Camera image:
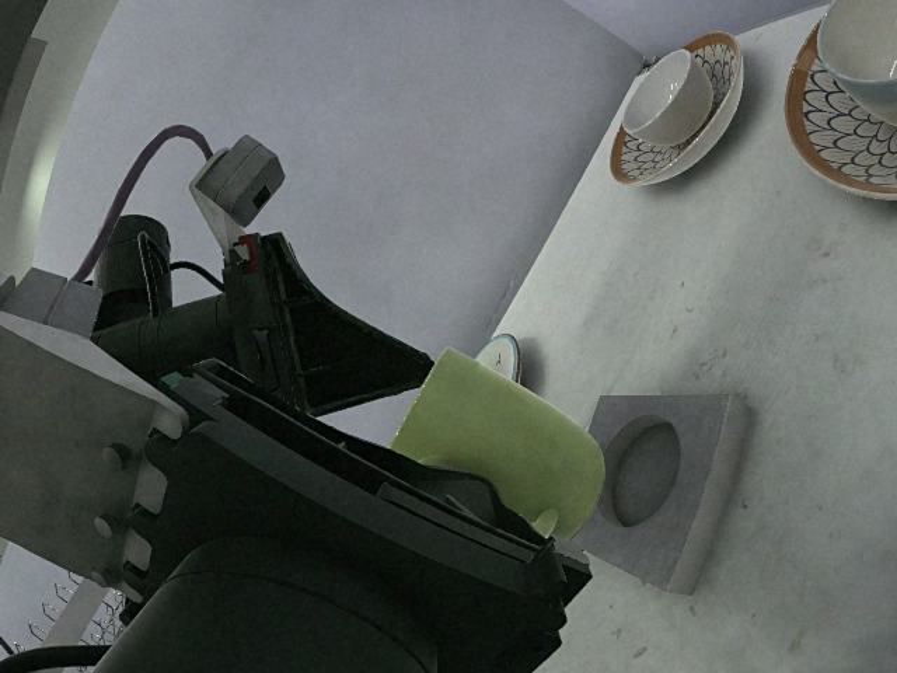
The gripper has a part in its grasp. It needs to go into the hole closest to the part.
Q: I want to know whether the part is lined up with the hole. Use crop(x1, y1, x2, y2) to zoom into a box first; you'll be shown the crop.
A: crop(410, 293, 790, 673)
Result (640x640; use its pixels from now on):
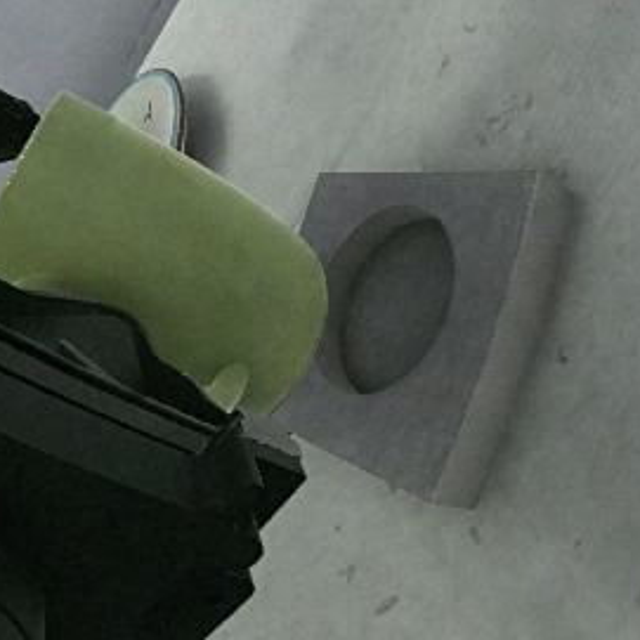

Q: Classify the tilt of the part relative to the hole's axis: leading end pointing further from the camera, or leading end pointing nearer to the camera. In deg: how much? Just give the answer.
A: 15 deg nearer

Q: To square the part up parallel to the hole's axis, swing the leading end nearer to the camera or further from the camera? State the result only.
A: further

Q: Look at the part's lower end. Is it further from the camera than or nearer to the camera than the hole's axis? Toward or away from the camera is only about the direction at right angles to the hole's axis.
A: nearer

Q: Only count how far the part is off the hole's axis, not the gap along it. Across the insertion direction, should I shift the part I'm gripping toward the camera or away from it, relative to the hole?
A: I should shift it away from the camera.

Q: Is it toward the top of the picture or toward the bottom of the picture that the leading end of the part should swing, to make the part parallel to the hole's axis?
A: up
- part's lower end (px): [279, 349]
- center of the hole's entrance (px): [377, 297]
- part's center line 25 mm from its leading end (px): [214, 318]
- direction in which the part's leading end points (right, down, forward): [0.88, 0.48, -0.05]
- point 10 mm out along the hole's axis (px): [359, 290]
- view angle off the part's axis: 68 deg
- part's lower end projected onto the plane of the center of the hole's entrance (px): [366, 378]
